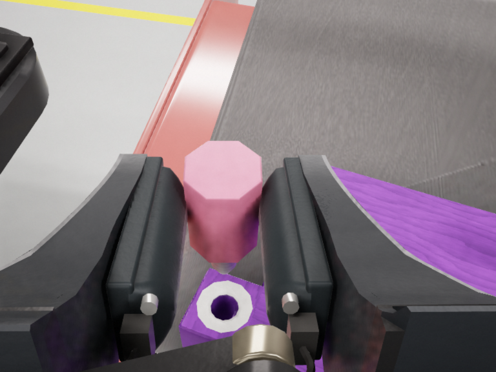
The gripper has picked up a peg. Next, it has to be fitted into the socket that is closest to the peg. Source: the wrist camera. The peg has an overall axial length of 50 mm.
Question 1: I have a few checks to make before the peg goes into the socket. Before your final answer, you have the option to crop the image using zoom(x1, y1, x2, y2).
zoom(160, 220, 290, 350)
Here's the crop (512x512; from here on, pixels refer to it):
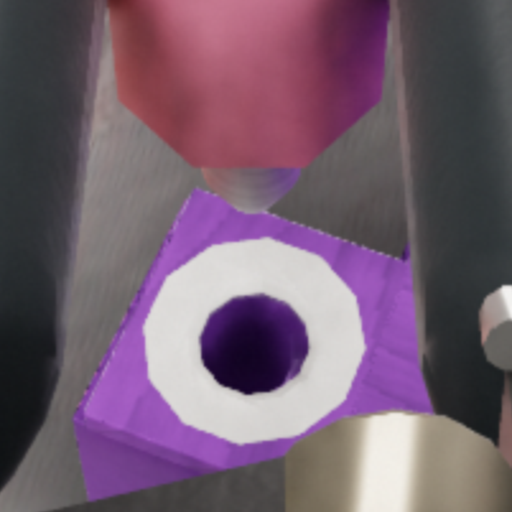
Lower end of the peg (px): (251, 192)
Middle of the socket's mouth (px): (254, 337)
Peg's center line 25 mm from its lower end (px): (250, 20)
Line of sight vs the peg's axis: 29°
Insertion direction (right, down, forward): [-0.03, 0.64, 0.77]
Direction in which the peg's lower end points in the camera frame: [-0.03, 0.63, 0.78]
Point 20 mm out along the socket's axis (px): (252, 225)
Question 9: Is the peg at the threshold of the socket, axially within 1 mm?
No
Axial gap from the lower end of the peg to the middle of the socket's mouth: 18.4 mm
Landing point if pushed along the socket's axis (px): (253, 296)
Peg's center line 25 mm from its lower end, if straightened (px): (249, 17)
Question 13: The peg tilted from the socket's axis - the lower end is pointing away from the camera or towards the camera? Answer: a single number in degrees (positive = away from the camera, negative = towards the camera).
1
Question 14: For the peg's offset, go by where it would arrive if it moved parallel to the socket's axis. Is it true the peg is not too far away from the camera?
No
